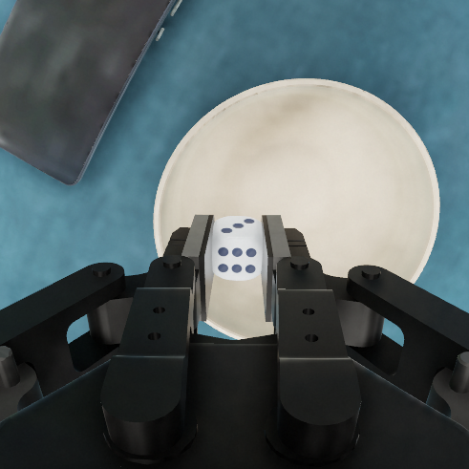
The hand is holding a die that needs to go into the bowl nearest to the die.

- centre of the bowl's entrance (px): [303, 230]
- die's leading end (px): [237, 235]
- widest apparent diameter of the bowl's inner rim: 279 px
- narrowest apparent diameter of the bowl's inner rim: 254 px
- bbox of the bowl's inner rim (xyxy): [160, 86, 434, 343]
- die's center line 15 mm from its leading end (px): [237, 256]
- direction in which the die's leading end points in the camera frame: [-0.02, -0.36, 0.93]
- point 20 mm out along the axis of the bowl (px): [312, 253]
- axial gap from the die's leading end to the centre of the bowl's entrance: 4.0 mm
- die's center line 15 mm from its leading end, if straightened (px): [238, 253]
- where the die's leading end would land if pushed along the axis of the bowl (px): [237, 231]

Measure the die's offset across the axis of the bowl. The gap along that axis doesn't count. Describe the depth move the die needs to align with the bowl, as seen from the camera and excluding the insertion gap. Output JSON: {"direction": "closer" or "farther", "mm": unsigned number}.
{"direction": "farther", "mm": 6.0}

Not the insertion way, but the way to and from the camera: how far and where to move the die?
6.0 mm farther from the camera

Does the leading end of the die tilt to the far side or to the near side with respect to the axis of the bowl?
near side

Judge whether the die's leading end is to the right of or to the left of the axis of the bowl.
left

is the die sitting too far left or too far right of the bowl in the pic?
too far left
